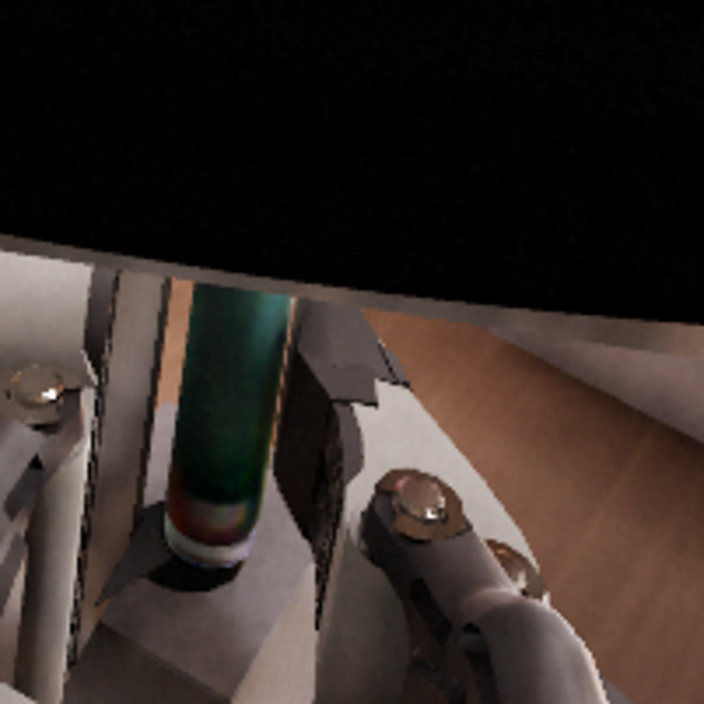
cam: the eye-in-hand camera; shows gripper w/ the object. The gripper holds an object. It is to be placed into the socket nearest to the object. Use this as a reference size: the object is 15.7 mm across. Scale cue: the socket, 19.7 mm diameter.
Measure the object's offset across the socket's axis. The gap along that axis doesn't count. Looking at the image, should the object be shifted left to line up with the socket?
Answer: Yes

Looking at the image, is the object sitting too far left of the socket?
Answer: No

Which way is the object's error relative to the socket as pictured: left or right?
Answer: Right

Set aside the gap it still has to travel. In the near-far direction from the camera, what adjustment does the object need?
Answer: Move it nearer the camera.

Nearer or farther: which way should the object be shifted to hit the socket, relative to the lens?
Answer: Nearer

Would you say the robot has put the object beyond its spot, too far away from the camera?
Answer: Yes
